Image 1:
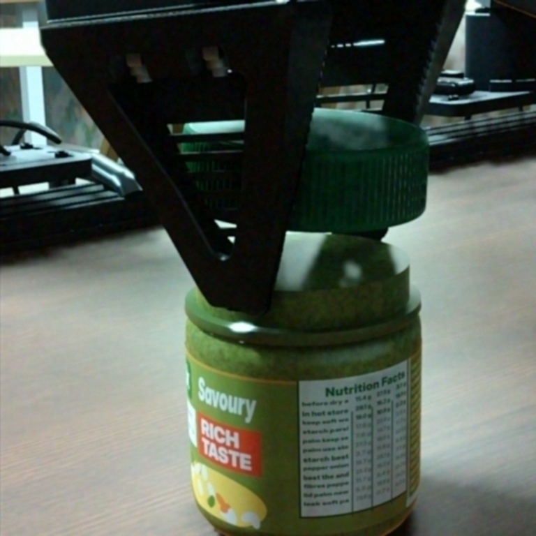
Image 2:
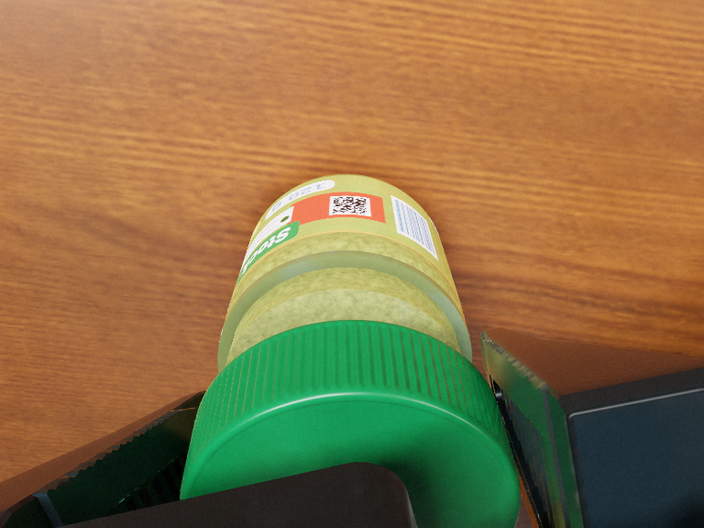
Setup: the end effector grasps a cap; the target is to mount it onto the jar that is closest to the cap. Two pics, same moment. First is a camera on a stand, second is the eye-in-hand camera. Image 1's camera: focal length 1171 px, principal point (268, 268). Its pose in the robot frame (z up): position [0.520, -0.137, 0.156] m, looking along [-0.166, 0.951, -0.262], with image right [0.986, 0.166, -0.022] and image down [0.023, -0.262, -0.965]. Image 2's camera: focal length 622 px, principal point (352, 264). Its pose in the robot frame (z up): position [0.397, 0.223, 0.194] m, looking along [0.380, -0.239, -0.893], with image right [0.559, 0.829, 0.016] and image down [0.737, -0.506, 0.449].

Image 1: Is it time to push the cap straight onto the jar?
Not yet. Swing the cap's tail end 3° left, pivoting on its leading end. Then push it straight on.
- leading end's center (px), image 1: (302, 201)
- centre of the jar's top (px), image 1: (302, 258)
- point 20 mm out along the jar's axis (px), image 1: (301, 186)
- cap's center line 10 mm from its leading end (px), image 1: (304, 164)
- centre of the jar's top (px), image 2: (345, 396)
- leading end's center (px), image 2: (348, 442)
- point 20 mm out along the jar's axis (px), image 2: (345, 456)
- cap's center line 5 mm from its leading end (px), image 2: (349, 460)
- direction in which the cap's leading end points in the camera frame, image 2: [-0.03, -0.50, 0.86]
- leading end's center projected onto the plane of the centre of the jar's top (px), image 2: (347, 396)
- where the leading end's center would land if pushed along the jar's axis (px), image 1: (303, 257)
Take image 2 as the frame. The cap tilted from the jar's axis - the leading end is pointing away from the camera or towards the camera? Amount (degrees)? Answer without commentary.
towards, 4°
